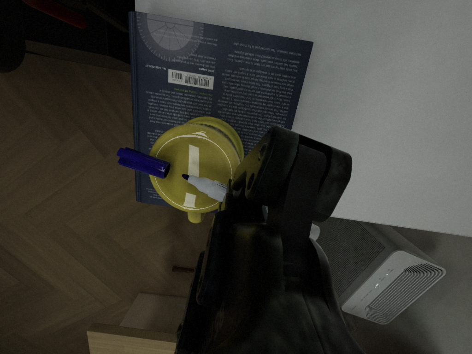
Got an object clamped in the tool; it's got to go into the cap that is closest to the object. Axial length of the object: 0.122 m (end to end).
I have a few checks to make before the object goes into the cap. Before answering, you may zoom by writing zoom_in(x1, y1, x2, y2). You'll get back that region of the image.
zoom_in(150, 120, 250, 220)
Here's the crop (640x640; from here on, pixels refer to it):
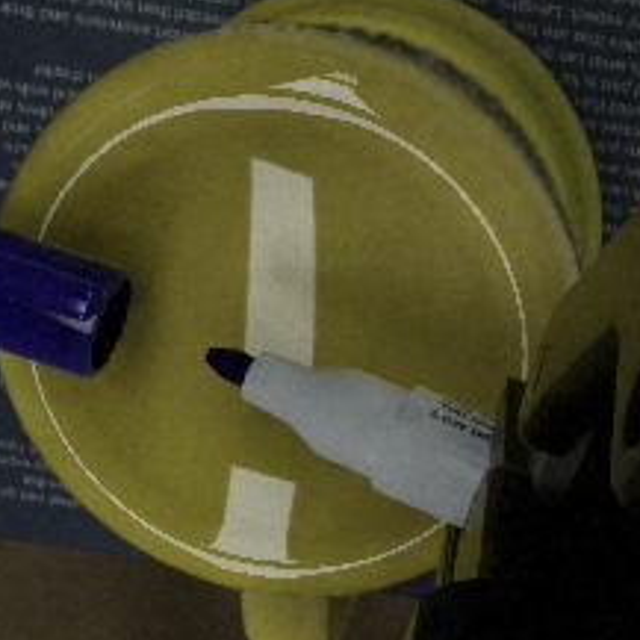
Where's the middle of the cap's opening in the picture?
(111, 325)
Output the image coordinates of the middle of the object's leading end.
(205, 353)
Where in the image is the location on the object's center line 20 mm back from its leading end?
(338, 412)
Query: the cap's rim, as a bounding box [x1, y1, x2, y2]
[90, 278, 130, 371]
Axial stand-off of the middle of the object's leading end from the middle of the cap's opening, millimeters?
13.2 mm
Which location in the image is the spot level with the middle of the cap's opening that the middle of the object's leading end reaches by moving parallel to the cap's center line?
(109, 321)
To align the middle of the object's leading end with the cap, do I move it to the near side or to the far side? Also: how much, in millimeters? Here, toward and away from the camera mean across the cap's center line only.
1.6 mm to the far side
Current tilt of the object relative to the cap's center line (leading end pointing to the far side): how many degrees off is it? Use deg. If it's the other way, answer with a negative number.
11.4
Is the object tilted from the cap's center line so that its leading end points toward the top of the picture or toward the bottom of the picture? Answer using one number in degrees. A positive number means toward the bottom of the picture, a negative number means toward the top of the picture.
-5.2
